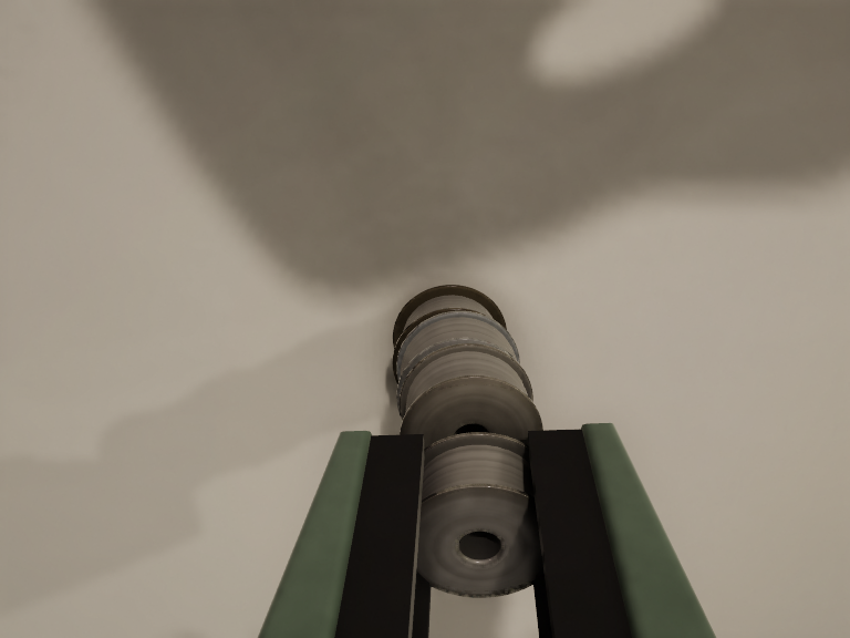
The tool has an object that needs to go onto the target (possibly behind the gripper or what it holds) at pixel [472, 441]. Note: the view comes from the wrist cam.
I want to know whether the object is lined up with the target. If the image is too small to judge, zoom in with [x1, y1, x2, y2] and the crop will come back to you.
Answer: [340, 320, 620, 600]
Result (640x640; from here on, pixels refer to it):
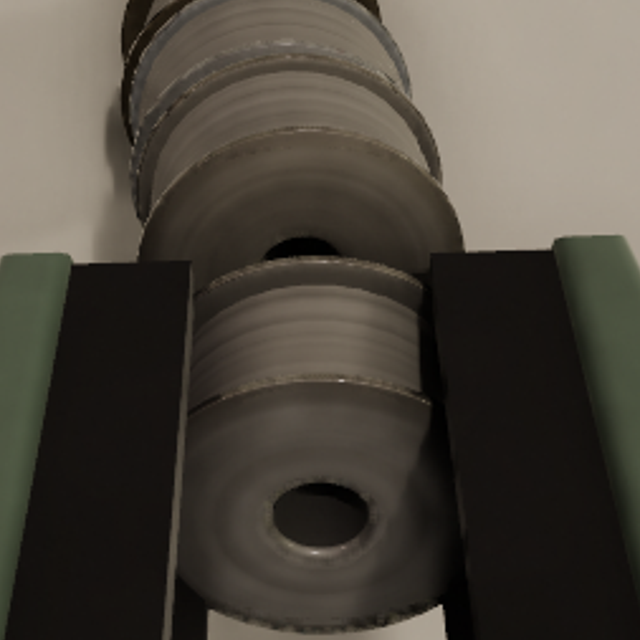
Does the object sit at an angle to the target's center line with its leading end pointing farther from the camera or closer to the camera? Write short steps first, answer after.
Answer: Leading end at [315, 378]
10 mm back along its center line: [319, 498]
If it were straight, that would be at [331, 485]
The difference has a component of 12.8 px farther from the camera
At about 12.92 px/mm, that's 12.8 / 12.92 = 1.0 mm
Its rear end leans asin(1.0 / 10) = 6° that way, so its leading end points closer to the camera
Answer: Closer
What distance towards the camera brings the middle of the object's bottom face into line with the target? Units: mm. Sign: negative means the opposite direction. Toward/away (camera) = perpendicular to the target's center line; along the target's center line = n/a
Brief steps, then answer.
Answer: Leading end at [315, 378], target at [302, 278]
Gap along the axis ≈ 5.7 mm
Pushed straight on, it lands at [308, 325]
Its miss has a component of 47.4 px farther from the camera
Scale that way ≈ 12.23 px/mm
Offset = 47.4 / 12.23 = 3.9 mm
Answer: +3.9
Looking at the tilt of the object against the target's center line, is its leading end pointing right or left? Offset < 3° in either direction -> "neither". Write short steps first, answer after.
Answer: Leading end at [315, 378]
10 mm back along its center line: [319, 498]
If it were straight, that would be at [331, 485]
The difference has a component of 13.6 px left
At about 16.77 px/mm, that's 13.6 / 16.77 = 0.8 mm
Its rear end leans asin(0.8 / 10) = 5° that way, so its leading end points right
Answer: Right
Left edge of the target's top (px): [137, 301]
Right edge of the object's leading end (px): [487, 364]
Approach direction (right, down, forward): [-0.03, -0.44, 0.90]
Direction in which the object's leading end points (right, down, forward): [0.03, -0.54, 0.84]
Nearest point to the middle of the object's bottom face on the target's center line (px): [310, 330]
